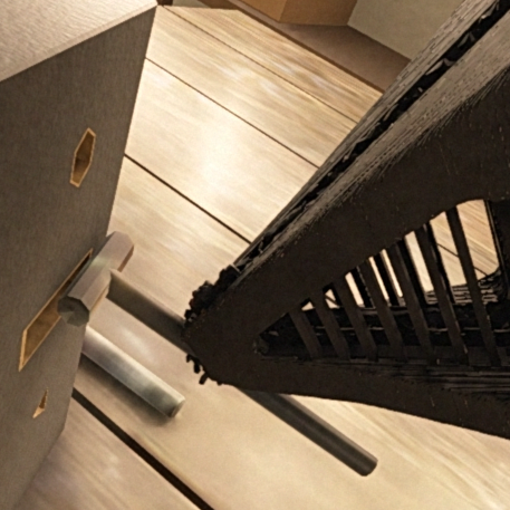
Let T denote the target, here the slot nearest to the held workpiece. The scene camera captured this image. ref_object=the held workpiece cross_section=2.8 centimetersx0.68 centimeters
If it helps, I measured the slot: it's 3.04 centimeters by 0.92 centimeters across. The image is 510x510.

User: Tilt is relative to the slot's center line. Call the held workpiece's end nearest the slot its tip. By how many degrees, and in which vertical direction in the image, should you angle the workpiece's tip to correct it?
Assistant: 12° down

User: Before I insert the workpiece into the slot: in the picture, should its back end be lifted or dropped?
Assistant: Lifted

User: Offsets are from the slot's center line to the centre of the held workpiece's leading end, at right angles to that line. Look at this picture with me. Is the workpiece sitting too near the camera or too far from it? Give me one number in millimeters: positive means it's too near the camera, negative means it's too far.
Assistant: -2.4 mm

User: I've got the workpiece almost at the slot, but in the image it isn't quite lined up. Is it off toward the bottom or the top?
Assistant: top

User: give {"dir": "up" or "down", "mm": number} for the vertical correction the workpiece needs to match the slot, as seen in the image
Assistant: {"dir": "down", "mm": 9.4}

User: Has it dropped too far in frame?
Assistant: No

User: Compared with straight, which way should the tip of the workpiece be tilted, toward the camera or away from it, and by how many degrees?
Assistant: Away from the camera, 11°
